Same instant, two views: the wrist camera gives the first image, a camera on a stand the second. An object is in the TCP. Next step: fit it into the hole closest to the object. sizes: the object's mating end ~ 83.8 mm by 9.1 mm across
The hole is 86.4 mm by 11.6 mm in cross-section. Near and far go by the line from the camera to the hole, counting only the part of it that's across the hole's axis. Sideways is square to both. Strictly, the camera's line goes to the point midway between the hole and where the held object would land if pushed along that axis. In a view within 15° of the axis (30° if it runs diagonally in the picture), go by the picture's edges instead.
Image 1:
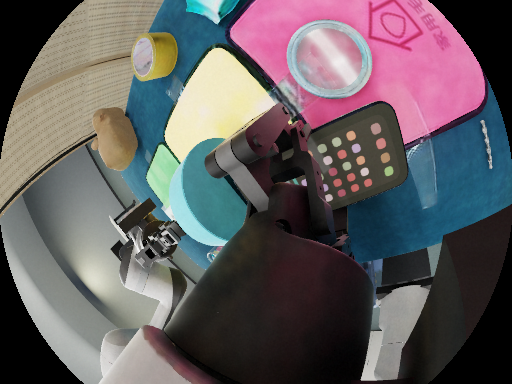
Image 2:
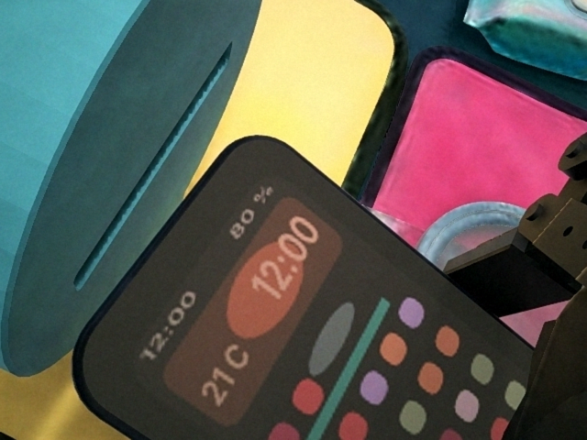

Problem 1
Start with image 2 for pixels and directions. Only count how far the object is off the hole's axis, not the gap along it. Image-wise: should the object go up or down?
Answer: Up
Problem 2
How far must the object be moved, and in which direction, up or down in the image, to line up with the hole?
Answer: 19 mm up
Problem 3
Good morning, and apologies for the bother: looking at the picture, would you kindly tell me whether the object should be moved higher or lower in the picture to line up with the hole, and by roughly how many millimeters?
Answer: Higher, by 19 mm
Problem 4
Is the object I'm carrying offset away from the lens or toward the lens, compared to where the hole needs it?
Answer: It's offset toward the lens.
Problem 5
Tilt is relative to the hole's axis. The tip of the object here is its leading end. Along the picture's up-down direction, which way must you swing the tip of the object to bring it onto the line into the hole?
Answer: Downward
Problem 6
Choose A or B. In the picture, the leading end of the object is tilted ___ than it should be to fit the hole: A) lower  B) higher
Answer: B
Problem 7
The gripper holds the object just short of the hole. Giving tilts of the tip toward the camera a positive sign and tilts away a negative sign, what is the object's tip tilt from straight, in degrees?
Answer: +9°
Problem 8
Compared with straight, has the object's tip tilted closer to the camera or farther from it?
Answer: Closer to the camera.
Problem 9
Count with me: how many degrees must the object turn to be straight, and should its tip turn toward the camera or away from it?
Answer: 9 degrees, away from the camera.
